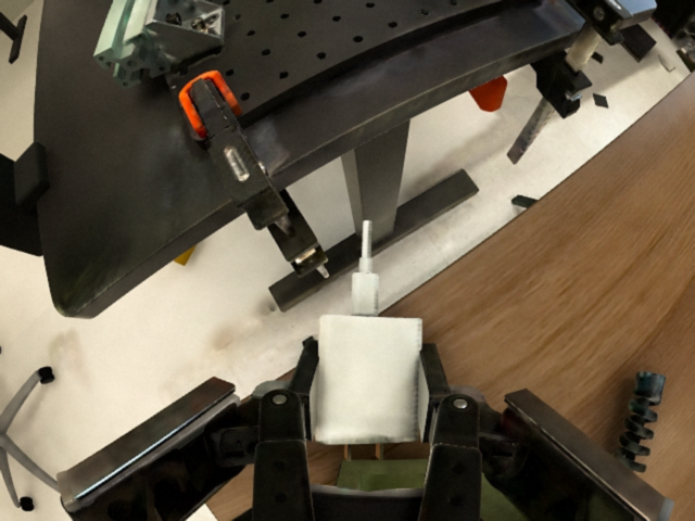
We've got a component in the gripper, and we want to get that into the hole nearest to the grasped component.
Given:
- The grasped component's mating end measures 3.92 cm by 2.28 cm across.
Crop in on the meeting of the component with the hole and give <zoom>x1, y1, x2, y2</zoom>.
<zoom>100, 111, 510, 521</zoom>
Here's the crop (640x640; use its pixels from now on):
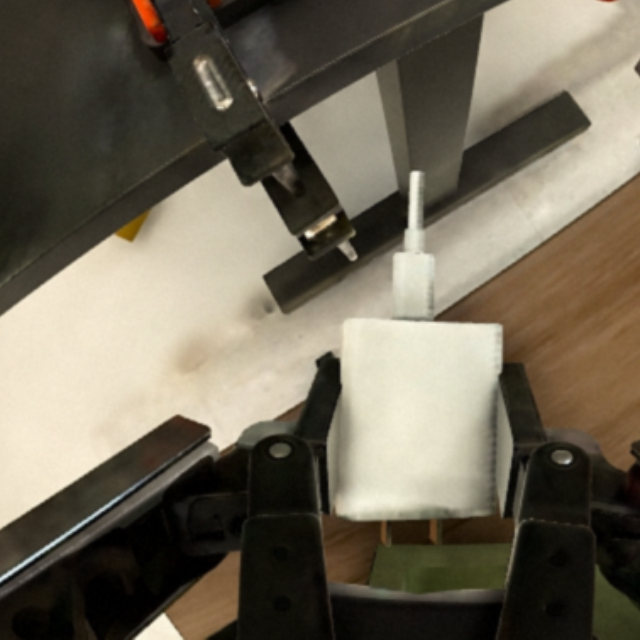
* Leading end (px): [410, 542]
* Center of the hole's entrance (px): [482, 584]
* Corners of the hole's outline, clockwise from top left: [403, 566], [551, 562], [573, 600], [399, 607]
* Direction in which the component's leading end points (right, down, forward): [-0.03, 0.96, -0.26]
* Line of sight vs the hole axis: 65°
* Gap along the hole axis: 14 mm
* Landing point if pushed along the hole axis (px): [409, 591]
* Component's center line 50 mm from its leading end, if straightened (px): [412, 348]
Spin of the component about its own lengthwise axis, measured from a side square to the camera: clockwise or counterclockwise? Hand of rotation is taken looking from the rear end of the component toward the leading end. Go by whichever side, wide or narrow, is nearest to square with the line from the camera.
Counterclockwise
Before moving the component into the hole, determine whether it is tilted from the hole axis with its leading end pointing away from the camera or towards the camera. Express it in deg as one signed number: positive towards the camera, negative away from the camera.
4
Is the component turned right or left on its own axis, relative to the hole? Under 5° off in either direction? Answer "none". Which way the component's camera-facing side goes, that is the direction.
Right
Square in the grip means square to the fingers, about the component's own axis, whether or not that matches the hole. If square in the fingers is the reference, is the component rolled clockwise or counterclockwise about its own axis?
Counterclockwise
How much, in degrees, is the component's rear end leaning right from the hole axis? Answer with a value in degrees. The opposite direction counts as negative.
1
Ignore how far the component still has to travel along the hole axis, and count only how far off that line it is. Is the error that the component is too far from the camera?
No
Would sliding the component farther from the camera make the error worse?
No
